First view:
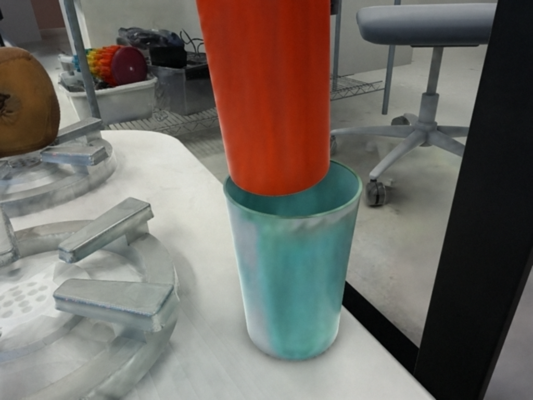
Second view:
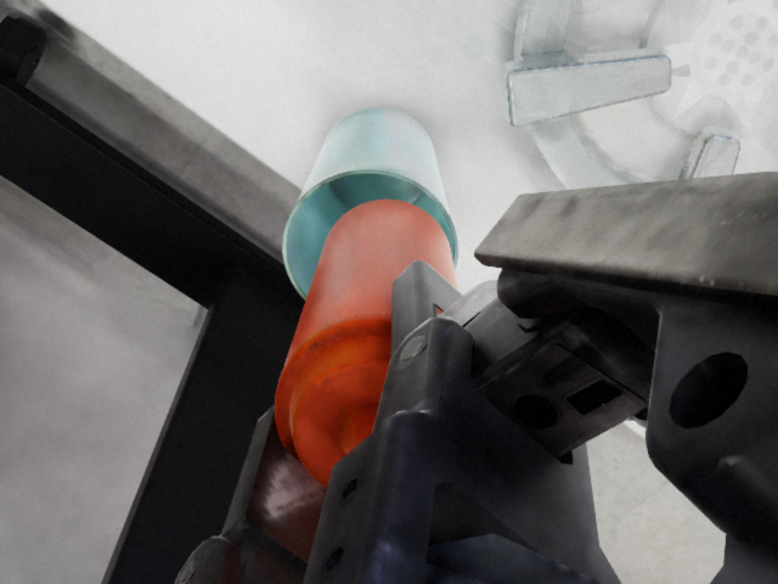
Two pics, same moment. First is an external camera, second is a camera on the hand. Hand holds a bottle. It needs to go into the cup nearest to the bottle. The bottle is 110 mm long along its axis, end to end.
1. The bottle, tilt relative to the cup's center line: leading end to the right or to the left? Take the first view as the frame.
right

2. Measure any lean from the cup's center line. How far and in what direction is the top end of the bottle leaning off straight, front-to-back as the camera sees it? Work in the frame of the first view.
9° toward the camera

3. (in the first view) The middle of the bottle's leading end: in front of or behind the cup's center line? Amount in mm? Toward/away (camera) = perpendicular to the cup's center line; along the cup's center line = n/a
behind, 1.8 mm

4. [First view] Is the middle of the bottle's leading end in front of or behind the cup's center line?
behind
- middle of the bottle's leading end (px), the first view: (279, 166)
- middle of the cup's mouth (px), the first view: (291, 181)
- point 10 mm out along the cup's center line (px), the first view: (291, 153)
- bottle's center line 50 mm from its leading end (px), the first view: (264, 8)
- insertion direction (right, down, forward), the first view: [0.04, 0.87, 0.49]
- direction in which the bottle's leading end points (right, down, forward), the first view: [0.10, 0.78, 0.61]
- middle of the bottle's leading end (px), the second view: (386, 261)
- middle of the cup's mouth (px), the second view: (370, 253)
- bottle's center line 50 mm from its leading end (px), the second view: (381, 335)
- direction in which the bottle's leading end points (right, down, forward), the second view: [0.02, -0.34, 0.94]
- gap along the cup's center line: 4.6 mm
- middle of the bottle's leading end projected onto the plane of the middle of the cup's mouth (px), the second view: (387, 253)
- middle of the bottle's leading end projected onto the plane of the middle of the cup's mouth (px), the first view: (279, 178)

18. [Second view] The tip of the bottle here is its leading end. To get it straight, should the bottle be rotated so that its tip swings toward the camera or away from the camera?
Toward the camera
